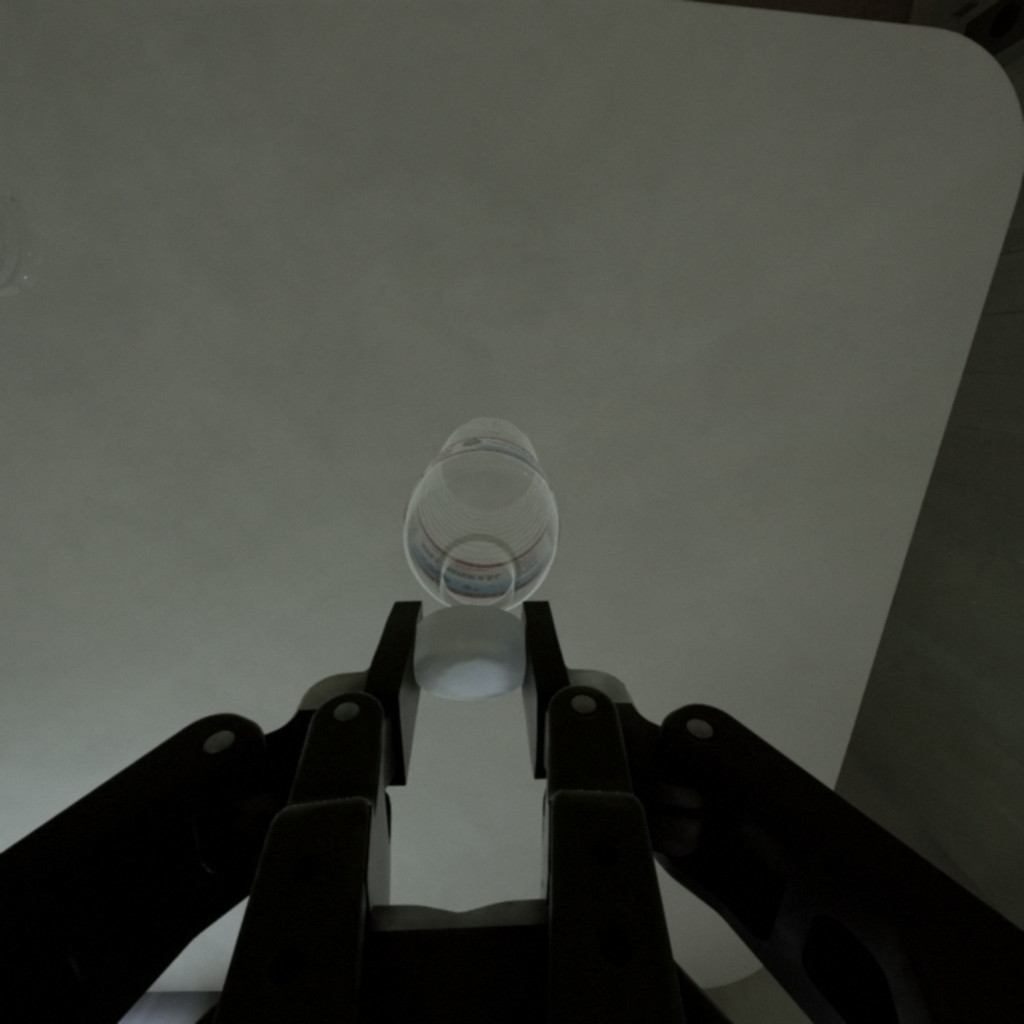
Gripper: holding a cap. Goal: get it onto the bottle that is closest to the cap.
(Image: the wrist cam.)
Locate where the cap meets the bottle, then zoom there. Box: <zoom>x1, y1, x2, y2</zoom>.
<zoom>330, 510, 570, 750</zoom>
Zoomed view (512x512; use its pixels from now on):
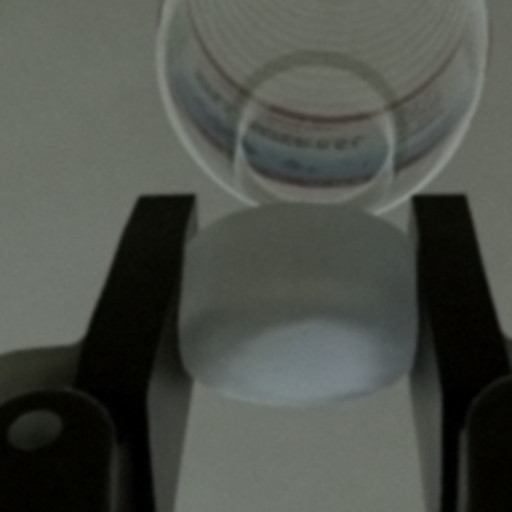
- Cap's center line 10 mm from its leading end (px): (299, 346)
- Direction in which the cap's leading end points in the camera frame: [-0.03, -0.72, 0.69]
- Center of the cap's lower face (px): (302, 265)
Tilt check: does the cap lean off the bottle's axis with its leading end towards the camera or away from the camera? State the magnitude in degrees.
29° towards
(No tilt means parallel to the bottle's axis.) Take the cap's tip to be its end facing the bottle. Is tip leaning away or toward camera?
toward
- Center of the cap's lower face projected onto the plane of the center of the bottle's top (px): (309, 170)
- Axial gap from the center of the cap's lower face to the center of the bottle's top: 25 mm
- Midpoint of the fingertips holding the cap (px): (301, 260)
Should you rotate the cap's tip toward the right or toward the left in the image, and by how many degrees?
Toward the right, 2°
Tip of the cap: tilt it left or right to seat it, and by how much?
Right by 2°
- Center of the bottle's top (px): (313, 169)
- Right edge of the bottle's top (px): (394, 174)
